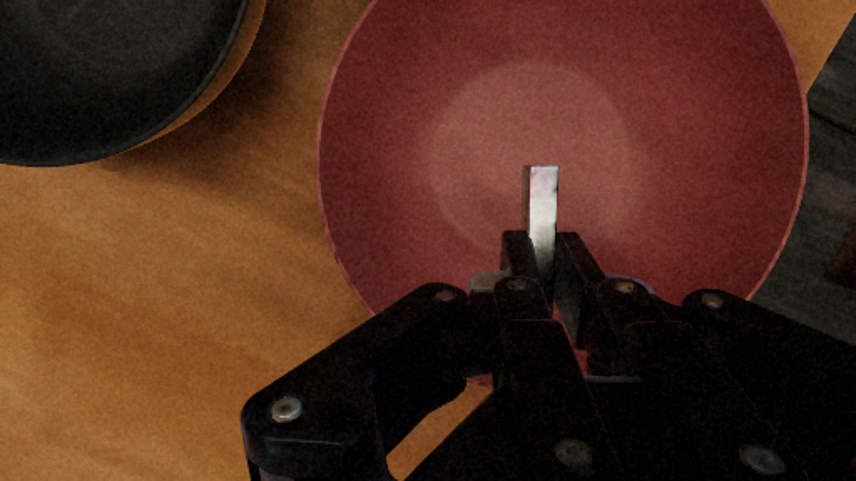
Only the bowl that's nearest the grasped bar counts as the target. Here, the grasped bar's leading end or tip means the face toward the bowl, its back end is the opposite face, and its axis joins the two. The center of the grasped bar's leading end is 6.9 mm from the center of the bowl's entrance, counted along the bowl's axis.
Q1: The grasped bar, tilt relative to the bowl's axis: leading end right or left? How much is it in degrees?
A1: Left, 2.2°
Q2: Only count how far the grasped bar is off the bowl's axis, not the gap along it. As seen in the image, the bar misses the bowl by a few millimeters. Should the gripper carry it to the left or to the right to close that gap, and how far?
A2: To the right, 8.1 mm
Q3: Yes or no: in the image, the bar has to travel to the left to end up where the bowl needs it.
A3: No
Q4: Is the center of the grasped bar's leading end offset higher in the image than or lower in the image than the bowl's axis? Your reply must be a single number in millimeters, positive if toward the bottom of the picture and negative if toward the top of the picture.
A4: 25.6
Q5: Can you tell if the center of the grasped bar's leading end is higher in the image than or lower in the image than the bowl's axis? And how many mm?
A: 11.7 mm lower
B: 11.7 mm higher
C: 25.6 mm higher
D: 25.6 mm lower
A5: D
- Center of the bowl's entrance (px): x=556, y=172
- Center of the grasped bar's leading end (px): x=533, y=248
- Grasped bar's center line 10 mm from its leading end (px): x=539, y=253
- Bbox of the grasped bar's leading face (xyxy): [517, 165, 549, 328]
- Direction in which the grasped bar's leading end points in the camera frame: [0.00, -0.14, 0.99]
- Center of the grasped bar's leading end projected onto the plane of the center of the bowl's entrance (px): x=530, y=244
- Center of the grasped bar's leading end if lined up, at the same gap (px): x=561, y=174
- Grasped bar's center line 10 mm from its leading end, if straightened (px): x=538, y=255
